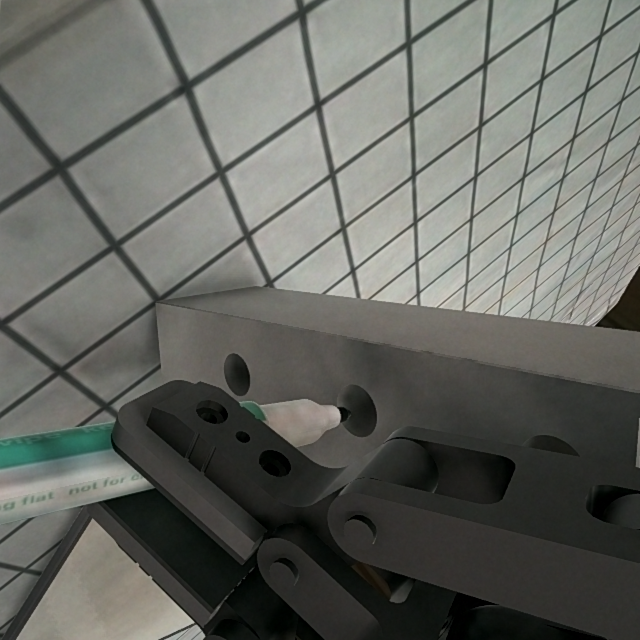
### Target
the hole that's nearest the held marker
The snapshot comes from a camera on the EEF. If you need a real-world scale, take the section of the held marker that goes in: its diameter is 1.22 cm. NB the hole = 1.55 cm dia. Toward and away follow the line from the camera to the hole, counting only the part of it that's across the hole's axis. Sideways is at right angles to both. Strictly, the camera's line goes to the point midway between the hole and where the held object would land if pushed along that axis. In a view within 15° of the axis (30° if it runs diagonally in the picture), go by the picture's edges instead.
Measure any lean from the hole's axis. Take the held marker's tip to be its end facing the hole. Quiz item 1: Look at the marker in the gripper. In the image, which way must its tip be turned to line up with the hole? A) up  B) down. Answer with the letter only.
A
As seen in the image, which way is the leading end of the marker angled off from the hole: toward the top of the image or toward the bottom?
bottom
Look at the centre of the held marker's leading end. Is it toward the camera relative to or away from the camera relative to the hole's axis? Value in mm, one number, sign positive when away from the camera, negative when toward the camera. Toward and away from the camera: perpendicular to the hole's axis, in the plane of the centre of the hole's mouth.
2.3
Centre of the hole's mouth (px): (356, 410)
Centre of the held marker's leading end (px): (349, 412)
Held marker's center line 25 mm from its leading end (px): (282, 425)
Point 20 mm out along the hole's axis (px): (305, 431)
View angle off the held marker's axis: 45°
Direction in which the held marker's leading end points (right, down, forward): [0.73, -0.03, 0.68]
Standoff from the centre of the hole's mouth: 0.4 mm
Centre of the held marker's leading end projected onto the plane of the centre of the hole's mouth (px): (350, 412)
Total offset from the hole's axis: 2.3 mm
